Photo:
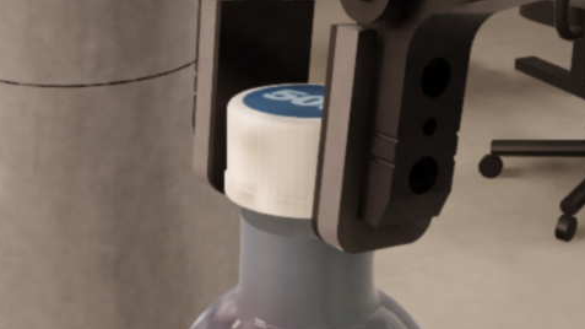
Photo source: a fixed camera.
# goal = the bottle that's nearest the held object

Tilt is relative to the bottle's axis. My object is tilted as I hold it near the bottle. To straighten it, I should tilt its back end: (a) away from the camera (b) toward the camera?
b
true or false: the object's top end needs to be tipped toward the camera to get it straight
true
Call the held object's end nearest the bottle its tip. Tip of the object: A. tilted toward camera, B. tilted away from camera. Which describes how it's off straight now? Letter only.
A
